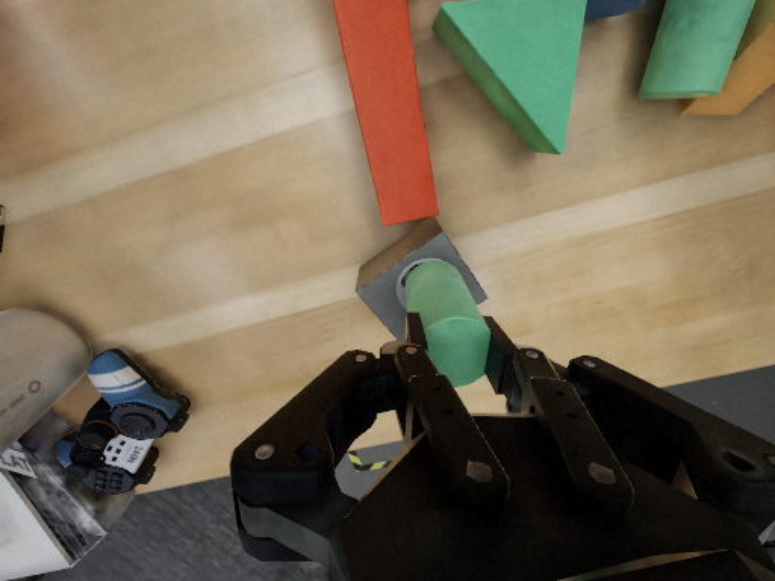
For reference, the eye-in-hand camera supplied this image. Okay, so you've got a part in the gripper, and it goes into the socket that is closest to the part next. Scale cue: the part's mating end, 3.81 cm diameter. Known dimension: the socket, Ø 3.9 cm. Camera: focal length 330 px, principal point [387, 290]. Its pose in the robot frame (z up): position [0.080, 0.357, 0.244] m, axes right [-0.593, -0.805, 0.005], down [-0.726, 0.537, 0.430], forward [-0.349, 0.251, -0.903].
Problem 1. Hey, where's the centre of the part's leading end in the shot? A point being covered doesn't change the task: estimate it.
[433, 286]
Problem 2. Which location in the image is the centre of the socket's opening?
[428, 288]
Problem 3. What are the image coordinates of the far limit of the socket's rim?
[435, 312]
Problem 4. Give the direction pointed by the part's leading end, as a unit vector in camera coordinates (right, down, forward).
[0.00, -0.43, 0.90]
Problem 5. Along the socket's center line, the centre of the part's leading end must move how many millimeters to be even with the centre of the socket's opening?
3.5 mm
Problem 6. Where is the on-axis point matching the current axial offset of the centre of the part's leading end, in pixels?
[429, 290]
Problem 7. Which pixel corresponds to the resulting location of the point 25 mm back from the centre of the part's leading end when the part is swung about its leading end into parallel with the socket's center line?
[439, 304]
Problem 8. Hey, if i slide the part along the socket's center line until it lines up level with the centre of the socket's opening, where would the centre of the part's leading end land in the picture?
[433, 284]
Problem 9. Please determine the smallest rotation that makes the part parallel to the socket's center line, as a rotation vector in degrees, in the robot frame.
[0, 0, 0]
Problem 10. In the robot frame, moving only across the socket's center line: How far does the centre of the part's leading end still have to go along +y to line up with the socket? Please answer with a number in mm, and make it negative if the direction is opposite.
4.0
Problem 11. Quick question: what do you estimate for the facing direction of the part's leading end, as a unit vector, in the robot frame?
[-0.01, 0.00, -1.00]
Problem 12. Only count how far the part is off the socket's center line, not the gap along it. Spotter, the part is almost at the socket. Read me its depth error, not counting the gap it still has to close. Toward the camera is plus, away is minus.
+1.9 mm
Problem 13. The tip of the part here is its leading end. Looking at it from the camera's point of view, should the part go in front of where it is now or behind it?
behind
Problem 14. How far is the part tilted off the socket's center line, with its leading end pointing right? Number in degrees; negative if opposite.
0
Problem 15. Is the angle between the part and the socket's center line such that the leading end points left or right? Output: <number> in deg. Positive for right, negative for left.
0
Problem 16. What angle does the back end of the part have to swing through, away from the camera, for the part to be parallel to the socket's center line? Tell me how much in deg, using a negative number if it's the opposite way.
0
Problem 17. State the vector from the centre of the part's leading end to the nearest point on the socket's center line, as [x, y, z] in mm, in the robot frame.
[-0.6, 4.0, 0.0]
